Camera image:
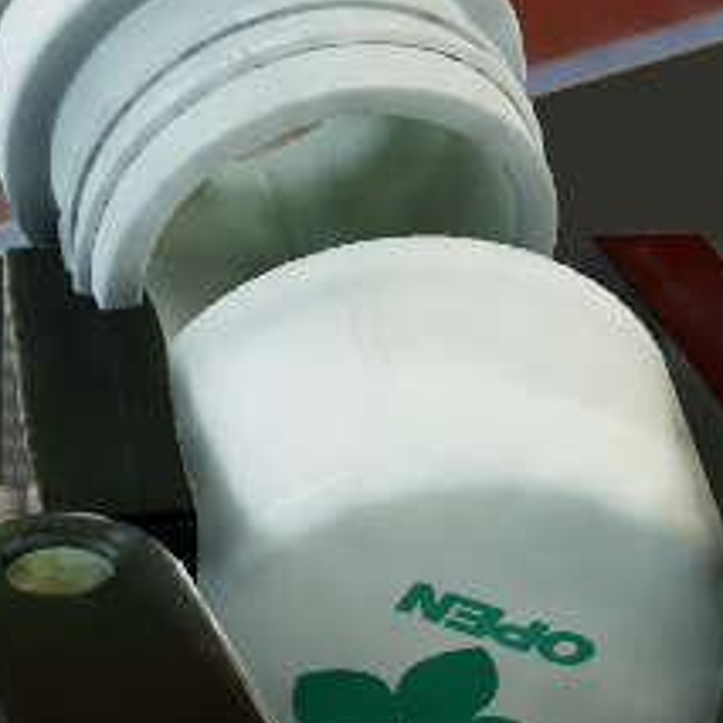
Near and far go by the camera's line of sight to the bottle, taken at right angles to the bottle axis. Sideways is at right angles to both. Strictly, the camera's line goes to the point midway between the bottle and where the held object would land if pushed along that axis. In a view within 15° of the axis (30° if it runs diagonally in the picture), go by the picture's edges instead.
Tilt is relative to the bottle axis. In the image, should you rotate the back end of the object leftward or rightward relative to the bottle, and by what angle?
Rightward, 7°

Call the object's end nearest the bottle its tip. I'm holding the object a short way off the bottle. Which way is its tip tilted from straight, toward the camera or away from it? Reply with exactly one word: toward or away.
away

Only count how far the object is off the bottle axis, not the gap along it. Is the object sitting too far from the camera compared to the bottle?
Yes

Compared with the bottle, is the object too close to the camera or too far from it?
Too far
